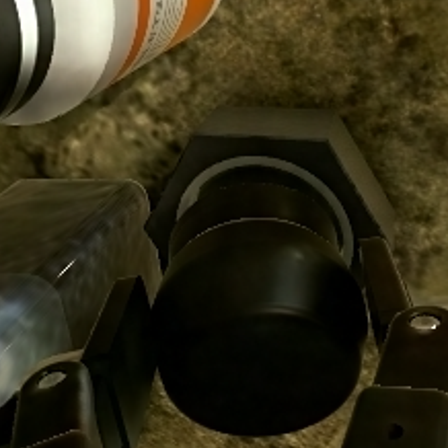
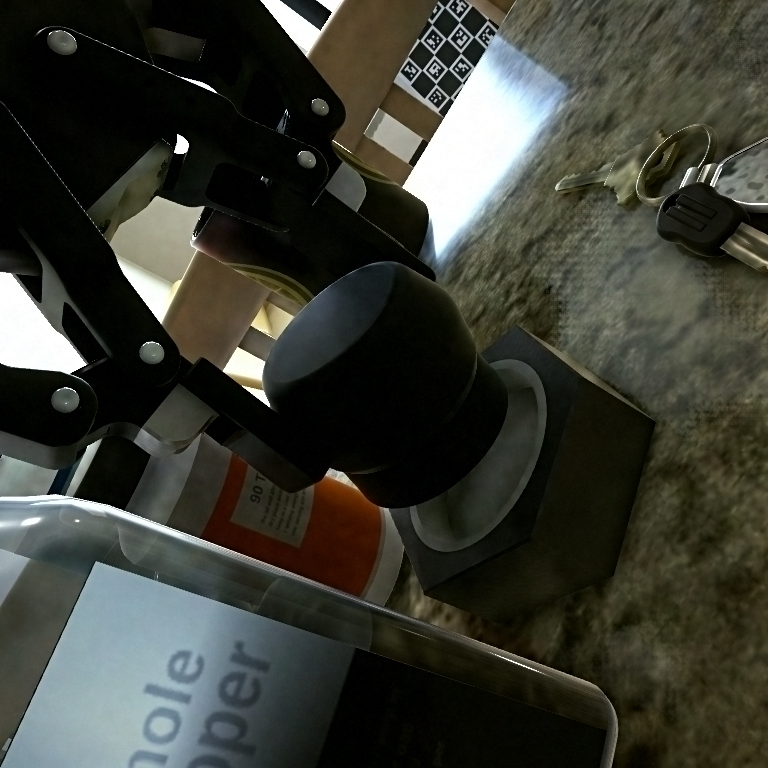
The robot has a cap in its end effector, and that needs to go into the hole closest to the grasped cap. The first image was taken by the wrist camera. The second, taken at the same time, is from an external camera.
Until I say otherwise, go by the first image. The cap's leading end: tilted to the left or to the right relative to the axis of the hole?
Left
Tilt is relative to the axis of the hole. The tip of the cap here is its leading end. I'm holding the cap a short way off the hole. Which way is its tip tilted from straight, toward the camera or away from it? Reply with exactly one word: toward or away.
toward
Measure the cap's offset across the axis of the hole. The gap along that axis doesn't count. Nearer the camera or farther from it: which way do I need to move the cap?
Farther from it.
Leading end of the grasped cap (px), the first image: (253, 250)
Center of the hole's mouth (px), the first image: (261, 239)
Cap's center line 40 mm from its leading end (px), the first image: (262, 373)
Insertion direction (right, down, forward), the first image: [0.23, -0.34, 0.91]
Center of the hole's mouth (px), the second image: (471, 451)
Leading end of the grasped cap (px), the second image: (430, 433)
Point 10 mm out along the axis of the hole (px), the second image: (442, 436)
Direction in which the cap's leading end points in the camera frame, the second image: [0.60, 0.65, 0.46]
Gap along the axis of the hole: 0.0118 m
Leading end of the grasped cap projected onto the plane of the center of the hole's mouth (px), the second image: (464, 450)
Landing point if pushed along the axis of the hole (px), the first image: (261, 230)
